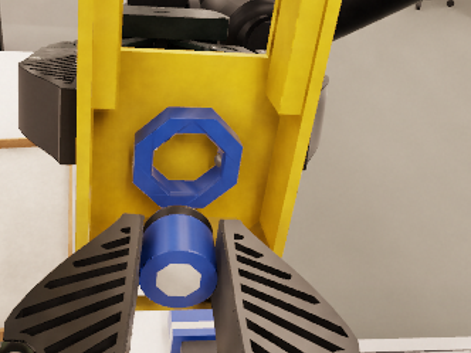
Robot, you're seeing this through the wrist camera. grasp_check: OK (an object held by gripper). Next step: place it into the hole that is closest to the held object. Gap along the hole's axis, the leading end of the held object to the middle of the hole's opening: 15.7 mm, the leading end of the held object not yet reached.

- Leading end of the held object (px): (177, 229)
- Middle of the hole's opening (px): (187, 165)
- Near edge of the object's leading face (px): (171, 202)
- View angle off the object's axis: 43°
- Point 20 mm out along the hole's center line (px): (196, 205)
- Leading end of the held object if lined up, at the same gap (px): (194, 195)
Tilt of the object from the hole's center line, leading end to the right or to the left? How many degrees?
Right, 6°
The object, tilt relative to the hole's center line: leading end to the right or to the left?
Right
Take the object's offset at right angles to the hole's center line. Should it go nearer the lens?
Yes
